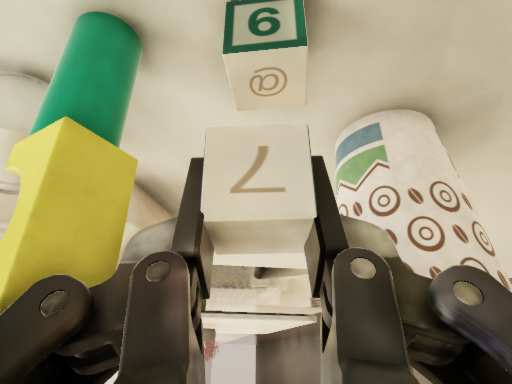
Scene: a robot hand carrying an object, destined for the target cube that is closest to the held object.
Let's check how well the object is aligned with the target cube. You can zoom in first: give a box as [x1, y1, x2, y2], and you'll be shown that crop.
[130, 0, 420, 290]
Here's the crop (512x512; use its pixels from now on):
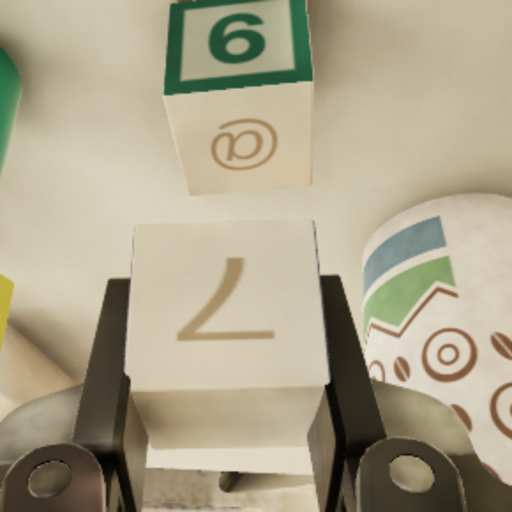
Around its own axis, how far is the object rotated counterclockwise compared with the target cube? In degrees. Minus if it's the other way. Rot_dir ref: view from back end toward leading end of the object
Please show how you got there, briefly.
Across its leading end, its midline runs from [146, 272] to [306, 268]
Matched to the target cube, that would run from [148, 276] to [306, 264]
So it's rolled about 5° clockwise
=> -5
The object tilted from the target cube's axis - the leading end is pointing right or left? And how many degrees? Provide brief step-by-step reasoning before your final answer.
Leading end at [226, 270]
30 mm back along its center line: [228, 422]
If it were straight, that would be at [226, 422]
The difference has a component of 2.7 px right
At about 6.07 px/mm, that's 2.7 / 6.07 = 0.4 mm
Its back end leans asin(0.4 / 30) = 1° that way, so its leading end points left
=> 1 degree left
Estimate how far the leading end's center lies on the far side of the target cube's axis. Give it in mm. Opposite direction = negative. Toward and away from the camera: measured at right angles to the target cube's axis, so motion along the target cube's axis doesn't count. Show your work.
Leading end at [226, 270], target cube at [244, 145]
Gap along the axis ≈ 34.0 mm
Pushed straight on, it lands at [226, 139]
Its miss has a component of 6.3 px closer to the camera
Scale that way ≈ 3.52 px/mm
Offset = 6.3 / 3.52 = 1.8 mm
=> -1.8
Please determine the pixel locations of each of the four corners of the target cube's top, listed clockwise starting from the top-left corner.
[160, 95], [315, 79], [313, 187], [187, 198]
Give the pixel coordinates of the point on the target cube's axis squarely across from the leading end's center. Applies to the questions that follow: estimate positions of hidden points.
[246, 275]
